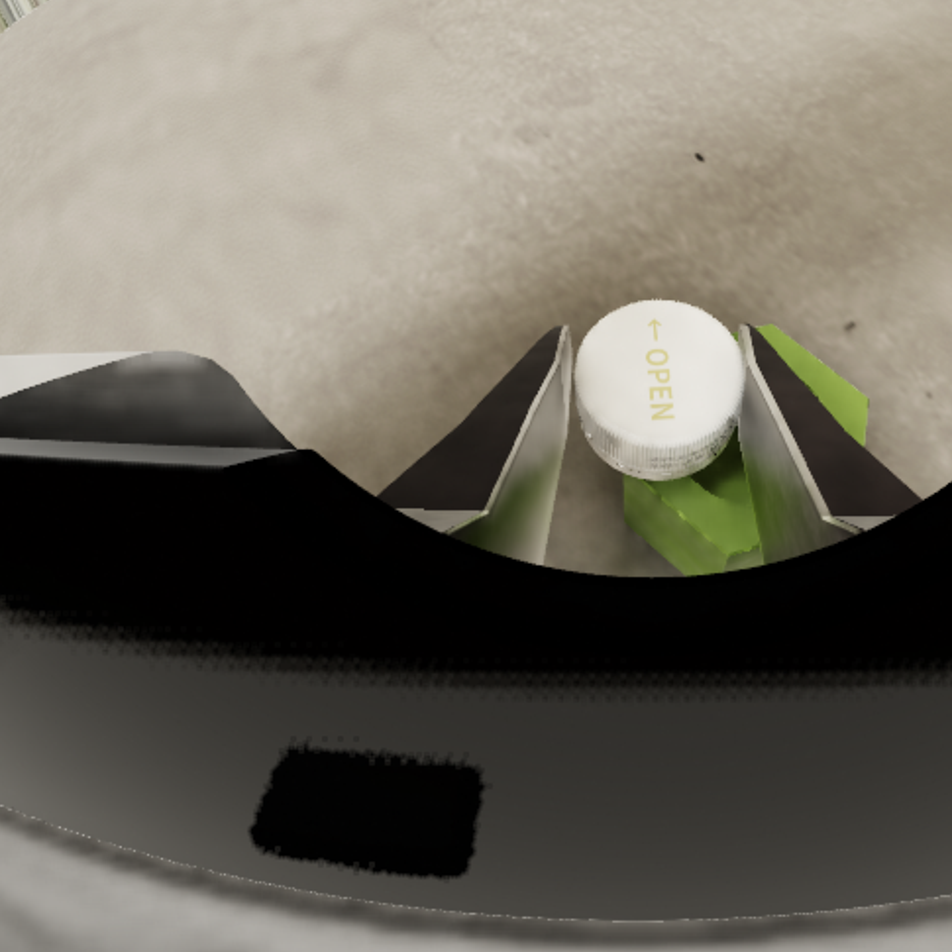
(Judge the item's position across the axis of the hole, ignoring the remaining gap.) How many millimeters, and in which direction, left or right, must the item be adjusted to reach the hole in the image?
18.5 mm, right
